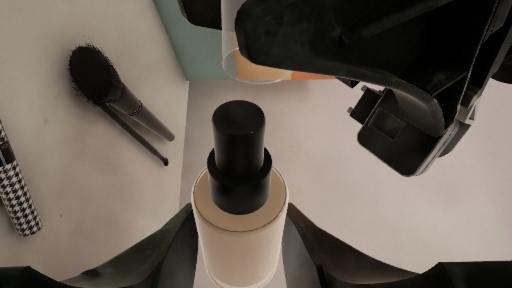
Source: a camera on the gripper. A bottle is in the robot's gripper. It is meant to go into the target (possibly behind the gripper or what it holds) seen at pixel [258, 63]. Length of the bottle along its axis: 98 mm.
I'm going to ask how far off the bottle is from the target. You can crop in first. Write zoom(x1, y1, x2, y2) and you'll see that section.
zoom(90, 10, 340, 260)
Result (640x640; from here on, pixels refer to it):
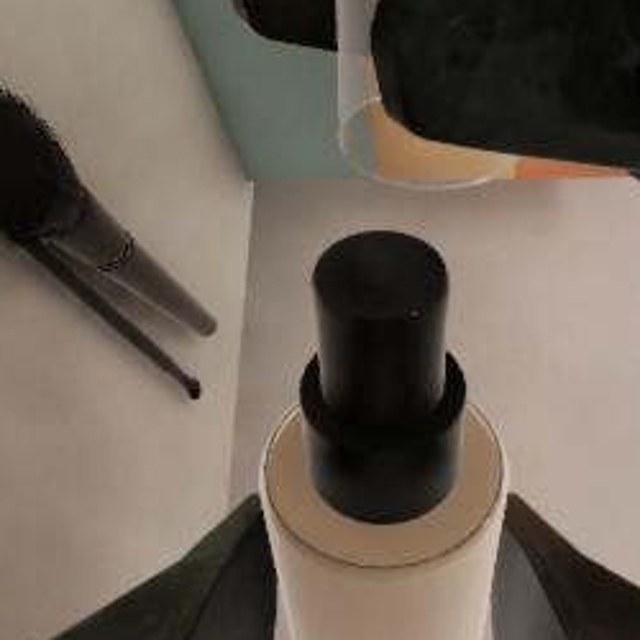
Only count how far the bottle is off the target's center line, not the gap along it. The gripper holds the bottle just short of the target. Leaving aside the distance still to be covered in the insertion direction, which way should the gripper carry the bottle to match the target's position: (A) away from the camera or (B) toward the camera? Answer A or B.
A
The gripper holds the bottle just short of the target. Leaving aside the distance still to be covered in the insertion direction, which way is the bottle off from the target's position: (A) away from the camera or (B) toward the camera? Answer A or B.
B
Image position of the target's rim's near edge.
(432, 188)
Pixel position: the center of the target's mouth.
(431, 136)
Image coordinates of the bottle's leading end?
(380, 269)
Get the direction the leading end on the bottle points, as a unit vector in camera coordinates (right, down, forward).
[0.02, -0.68, -0.73]
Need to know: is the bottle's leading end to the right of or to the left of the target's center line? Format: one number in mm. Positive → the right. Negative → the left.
-5.8
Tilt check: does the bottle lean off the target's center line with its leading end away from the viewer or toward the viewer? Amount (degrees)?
toward, 2°
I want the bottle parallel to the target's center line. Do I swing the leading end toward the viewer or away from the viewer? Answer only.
away
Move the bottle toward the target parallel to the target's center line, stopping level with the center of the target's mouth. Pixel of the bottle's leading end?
(379, 208)
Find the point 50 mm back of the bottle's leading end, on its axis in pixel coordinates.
(385, 504)
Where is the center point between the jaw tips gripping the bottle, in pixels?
(382, 488)
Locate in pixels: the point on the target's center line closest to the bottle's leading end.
(429, 196)
